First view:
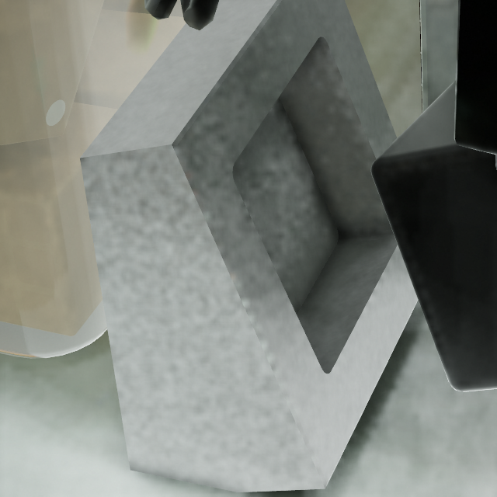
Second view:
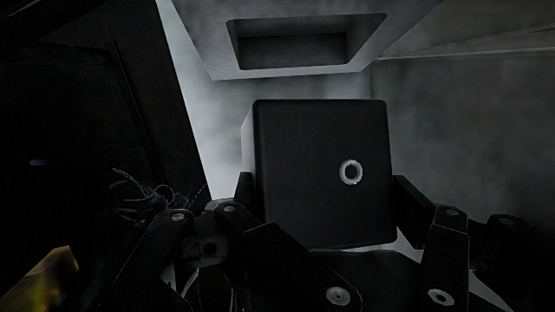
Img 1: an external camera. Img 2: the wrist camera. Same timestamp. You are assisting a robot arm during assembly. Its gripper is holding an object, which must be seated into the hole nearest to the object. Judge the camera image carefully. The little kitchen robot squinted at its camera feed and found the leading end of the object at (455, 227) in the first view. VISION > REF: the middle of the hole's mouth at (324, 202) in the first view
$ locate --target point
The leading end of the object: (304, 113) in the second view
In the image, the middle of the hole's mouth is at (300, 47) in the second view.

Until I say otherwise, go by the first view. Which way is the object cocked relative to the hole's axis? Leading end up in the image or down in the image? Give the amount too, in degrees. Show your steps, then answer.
Leading end at (455, 227)
10 mm back along its center line: (486, 222)
If it were straight, that would be at (487, 223)
The difference has a component of 1.4 px up in the image
At about 3.55 px/mm, that's 1.4 / 3.55 = 0.4 mm
Its rear end leans asin(0.4 / 10) = 2° that way, so its leading end points down in the image
So: down, 2°
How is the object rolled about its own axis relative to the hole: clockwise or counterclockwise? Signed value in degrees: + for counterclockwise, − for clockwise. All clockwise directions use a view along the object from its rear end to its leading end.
-10
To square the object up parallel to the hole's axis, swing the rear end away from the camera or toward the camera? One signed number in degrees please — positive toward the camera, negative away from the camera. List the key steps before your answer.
If it were straight, the object would be seen about 67° from end-on
It's seen about 64° from end-on
Its rear end leans 67 - 64 = 3° toward the camera, so its leading end points away from the camera
So: -3
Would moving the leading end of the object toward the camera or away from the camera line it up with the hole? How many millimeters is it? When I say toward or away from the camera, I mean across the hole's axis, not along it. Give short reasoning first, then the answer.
The first view: leading end at (455, 227), hole at (324, 202)
The second view: leading end at (304, 113), hole at (300, 47)
Let g be the gap along the axis, d the offset away from the first view's camera, and s the offset downward in the first view
s ≈ 11.5 mm
In the first view it looks 35.8 mm out along the axis: 0.89 g + 0.46 d - 0.01 s = 35.8
In the second view it looks -1.0 mm across the axis (right is positive): 0.74 d - 0.67 s = -1.0
Solving: g = 35.7 mm, d = 9.1 mm
So: toward, 9.1 mm
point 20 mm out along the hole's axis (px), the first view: (387, 194)
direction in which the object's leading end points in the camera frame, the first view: [-0.84, 0.13, 0.53]
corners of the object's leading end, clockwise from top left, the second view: (254, 97), (391, 97), (334, 122), (236, 124)
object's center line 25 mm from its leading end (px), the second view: (307, 153)
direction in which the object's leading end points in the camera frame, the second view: [-0.07, -1.00, 0.07]
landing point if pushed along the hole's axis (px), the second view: (299, 56)
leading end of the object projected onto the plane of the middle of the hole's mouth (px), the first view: (343, 240)
